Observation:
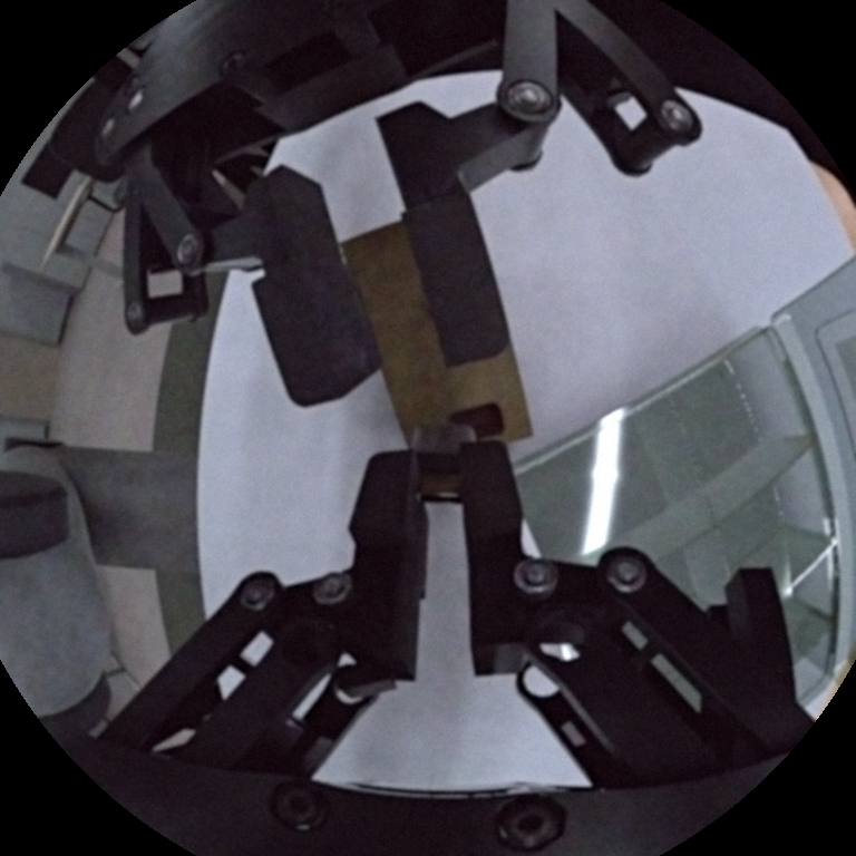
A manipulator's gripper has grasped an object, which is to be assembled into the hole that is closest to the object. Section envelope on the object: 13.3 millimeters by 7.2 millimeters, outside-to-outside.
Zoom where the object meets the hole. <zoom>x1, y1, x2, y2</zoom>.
<zoom>320, 270, 580, 530</zoom>
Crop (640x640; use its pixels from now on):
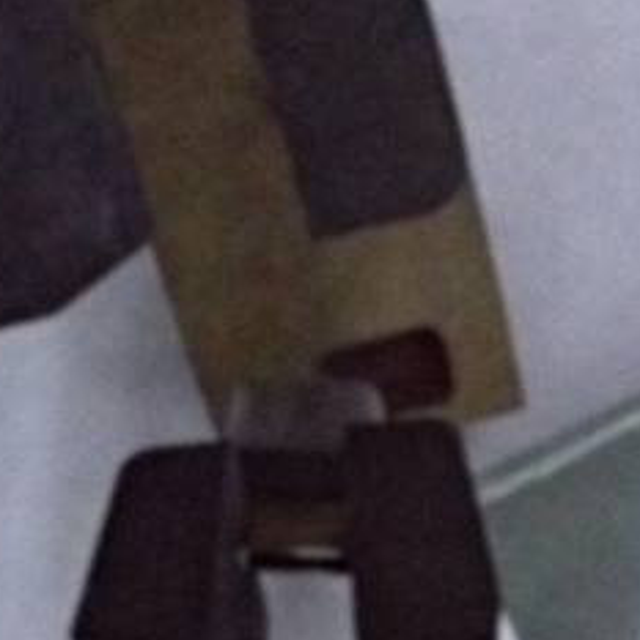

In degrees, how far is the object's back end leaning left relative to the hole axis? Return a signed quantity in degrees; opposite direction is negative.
0

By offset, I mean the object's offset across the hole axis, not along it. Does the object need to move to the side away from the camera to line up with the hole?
Yes

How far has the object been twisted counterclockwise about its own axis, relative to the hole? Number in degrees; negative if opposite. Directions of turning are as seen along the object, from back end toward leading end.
-19

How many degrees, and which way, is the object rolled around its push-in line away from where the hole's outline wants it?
19° clockwise.

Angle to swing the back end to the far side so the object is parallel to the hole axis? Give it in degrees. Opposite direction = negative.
-1

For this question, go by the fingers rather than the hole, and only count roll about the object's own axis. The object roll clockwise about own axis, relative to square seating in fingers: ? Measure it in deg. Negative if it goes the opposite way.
10

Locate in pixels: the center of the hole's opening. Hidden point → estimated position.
(387, 378)

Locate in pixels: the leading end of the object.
(307, 414)

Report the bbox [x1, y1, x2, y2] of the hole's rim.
[312, 320, 459, 432]

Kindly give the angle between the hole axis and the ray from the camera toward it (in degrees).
19 deg

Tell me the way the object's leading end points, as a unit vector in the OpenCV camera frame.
[0.07, -0.35, 0.94]

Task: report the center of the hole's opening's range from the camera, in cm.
11.1 cm

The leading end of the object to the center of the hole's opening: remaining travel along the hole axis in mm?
33 mm

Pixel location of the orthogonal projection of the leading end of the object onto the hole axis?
(407, 487)

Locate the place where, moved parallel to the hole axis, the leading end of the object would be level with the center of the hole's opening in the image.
(315, 323)
